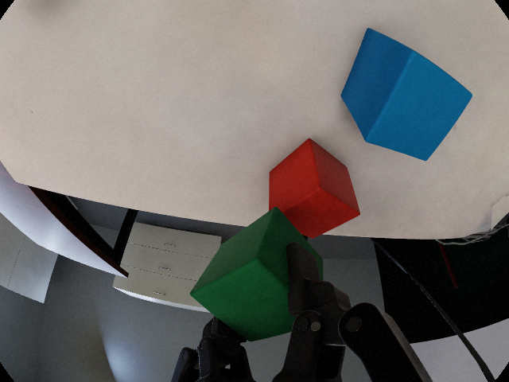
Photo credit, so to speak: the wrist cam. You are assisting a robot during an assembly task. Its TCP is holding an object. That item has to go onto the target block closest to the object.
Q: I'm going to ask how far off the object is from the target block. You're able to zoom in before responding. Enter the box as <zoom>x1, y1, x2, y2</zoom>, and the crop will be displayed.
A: <zoom>180, 82, 480, 382</zoom>
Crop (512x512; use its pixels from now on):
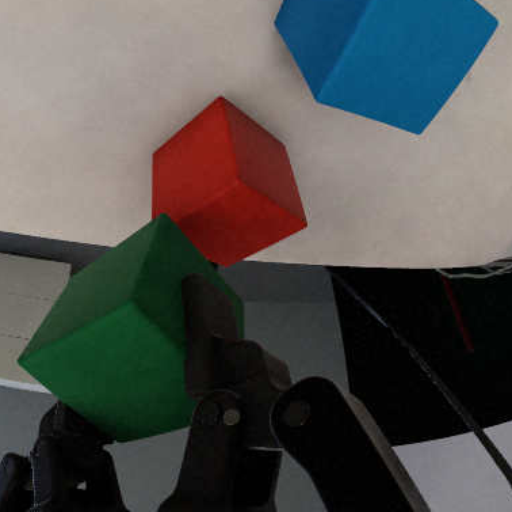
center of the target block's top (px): (231, 233)
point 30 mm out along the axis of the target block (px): (238, 300)
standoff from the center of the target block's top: 25 mm
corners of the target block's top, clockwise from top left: (149, 238), (238, 181), (309, 227), (226, 268)
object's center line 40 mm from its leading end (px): (131, 367)
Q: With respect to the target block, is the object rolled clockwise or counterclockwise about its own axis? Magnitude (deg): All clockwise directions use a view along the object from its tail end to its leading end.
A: clockwise, 7 deg
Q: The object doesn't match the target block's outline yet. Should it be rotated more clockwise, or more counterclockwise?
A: It should be rotated more counterclockwise.
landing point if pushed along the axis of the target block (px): (156, 235)
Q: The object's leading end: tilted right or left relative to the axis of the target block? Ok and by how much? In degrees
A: right, 6 deg
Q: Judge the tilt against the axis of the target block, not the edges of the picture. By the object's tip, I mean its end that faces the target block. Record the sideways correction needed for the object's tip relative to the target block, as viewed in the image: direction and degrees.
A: Left, 6°
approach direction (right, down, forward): [0.05, -0.79, 0.62]
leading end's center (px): (156, 290)
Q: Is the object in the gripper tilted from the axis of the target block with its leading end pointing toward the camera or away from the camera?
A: away
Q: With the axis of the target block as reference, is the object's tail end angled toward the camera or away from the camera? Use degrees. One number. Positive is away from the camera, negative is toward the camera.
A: -32
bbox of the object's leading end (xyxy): [71, 209, 245, 350]
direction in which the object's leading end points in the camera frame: [0.24, -0.35, 0.90]
